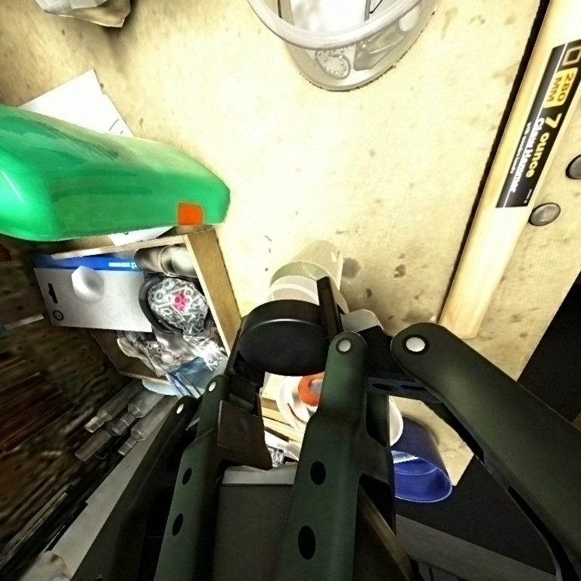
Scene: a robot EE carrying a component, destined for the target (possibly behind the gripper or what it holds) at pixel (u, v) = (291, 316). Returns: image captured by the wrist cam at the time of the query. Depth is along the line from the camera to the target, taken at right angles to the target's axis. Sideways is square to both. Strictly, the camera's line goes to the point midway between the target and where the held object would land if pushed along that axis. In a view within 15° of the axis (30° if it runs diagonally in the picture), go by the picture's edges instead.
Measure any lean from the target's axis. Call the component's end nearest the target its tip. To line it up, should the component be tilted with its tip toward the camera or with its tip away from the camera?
Tilt it 9° with its tip away from the camera.

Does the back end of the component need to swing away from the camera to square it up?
No

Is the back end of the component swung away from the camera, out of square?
Yes

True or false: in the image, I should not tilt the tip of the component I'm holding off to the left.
True

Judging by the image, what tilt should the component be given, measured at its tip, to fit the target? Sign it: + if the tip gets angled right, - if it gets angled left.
17°

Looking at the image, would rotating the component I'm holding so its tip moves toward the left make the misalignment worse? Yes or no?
Yes

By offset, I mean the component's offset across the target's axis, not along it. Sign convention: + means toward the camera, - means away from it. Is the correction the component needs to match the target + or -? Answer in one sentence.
The correction is +.

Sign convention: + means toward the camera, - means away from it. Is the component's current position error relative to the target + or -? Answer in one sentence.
The error is -.

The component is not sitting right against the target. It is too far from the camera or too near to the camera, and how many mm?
Too far from the camera, by 2.7 mm.

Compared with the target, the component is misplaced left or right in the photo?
Right

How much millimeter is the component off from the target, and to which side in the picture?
3.7 mm to the right
